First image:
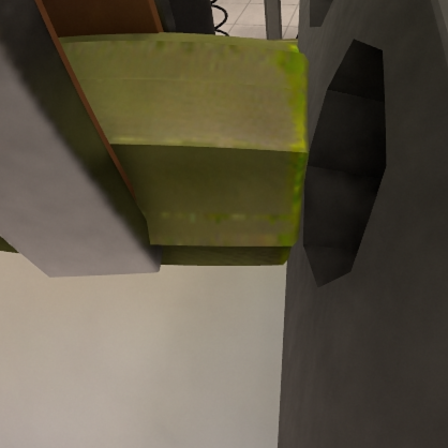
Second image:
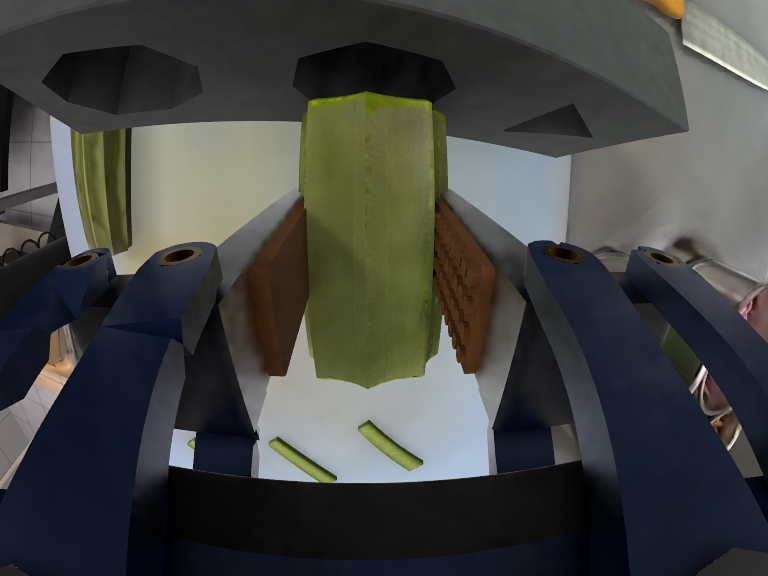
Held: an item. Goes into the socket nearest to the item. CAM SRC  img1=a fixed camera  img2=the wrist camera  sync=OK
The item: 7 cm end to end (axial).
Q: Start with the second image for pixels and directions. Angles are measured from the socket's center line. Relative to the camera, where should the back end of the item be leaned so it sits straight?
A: Toward the camera
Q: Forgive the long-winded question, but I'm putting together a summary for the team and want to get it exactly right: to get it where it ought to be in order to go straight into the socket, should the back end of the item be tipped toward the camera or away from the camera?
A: Toward
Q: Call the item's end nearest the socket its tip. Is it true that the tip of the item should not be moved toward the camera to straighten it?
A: Yes
